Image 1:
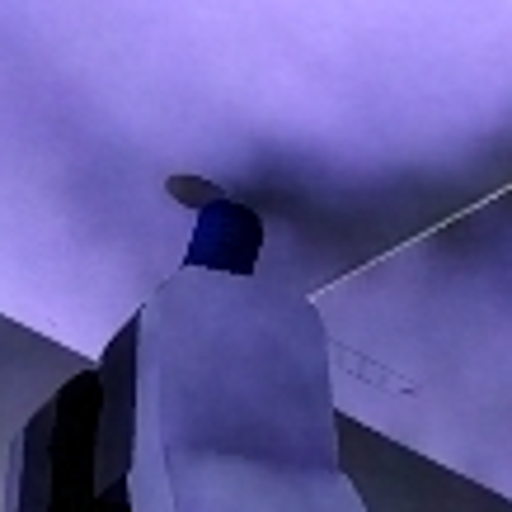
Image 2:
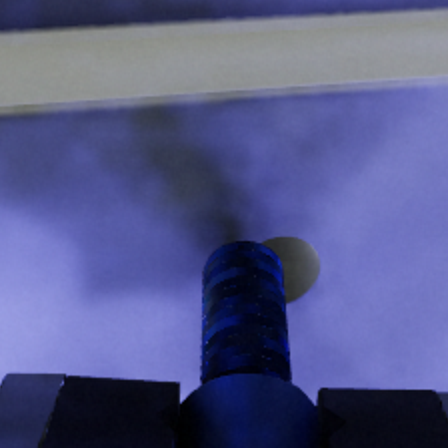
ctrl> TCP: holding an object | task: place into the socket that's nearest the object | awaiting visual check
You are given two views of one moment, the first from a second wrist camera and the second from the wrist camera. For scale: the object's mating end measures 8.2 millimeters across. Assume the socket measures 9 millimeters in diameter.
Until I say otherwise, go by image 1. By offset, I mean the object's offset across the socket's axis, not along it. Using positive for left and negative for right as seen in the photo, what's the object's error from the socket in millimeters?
-5.0 mm
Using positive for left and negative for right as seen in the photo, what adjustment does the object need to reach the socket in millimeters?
+5.0 mm
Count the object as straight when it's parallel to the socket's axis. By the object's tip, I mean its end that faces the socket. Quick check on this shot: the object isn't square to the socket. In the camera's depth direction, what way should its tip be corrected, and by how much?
Toward the camera, 10.7°
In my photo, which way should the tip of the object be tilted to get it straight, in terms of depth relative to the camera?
Toward the camera
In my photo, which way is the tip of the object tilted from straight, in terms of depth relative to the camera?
Away from the camera
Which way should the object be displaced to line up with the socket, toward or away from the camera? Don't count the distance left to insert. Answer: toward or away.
away
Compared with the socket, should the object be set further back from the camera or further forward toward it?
Further back
